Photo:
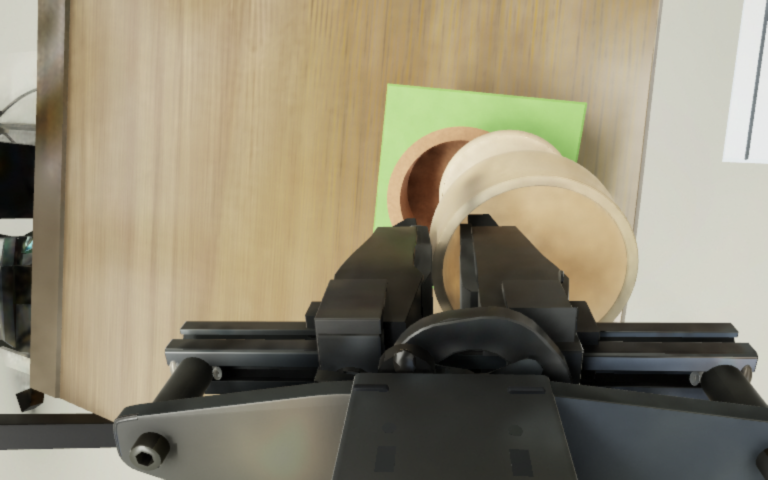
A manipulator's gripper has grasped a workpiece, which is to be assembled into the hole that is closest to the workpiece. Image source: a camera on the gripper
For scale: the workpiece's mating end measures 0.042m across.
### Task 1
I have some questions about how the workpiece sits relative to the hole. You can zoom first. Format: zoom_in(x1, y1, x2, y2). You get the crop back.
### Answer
zoom_in(320, 40, 630, 350)
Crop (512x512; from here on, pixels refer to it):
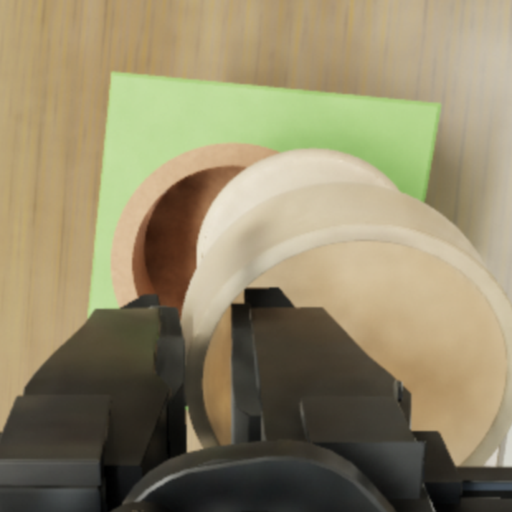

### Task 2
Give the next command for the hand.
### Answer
Swing the workpiece's back end 3° to the left and 12° toward the top of the picture, pivoting on its leading end. Shift the workpiece 14.6 mm to the left and 5.1 mm toward the bottom of the picture. Then guide it straight in.

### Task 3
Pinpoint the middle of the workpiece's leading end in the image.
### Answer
(304, 254)

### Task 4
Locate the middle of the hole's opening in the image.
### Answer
(229, 265)

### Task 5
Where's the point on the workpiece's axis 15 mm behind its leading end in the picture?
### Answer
(314, 281)

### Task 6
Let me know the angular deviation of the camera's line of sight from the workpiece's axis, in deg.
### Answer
20°

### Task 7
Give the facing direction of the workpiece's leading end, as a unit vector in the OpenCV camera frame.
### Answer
[0.08, -0.40, 0.91]

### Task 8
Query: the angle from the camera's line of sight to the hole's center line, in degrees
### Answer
8°

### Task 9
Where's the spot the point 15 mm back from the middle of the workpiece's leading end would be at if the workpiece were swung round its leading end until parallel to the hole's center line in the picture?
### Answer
(310, 265)

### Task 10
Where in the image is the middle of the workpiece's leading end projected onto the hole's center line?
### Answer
(228, 279)

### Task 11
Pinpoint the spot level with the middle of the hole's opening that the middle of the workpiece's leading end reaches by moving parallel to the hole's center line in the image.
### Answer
(298, 242)
